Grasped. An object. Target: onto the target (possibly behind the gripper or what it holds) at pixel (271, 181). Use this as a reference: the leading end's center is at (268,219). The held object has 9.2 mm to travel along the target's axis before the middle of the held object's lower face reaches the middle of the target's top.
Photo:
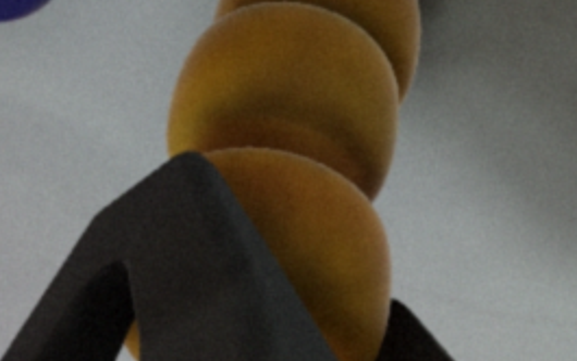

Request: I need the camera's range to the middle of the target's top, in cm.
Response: 12.0 cm

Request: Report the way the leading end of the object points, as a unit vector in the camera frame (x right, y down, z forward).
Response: [0.18, -0.80, 0.57]

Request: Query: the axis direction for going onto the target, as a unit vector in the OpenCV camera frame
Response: [0.17, -0.84, 0.52]

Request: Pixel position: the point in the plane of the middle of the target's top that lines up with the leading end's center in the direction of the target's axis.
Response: (281,155)

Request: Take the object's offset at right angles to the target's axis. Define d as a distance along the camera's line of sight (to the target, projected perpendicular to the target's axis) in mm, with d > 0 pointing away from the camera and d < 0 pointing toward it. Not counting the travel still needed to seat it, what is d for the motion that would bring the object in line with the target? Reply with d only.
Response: 5.4

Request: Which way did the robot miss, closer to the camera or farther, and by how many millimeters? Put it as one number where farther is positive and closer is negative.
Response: -5.4 mm

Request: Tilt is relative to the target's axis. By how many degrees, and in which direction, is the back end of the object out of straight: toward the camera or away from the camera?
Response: 4°, toward the camera

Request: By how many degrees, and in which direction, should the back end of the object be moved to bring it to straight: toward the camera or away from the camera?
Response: 4°, away from the camera

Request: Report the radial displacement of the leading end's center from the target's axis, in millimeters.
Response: 5.5 mm
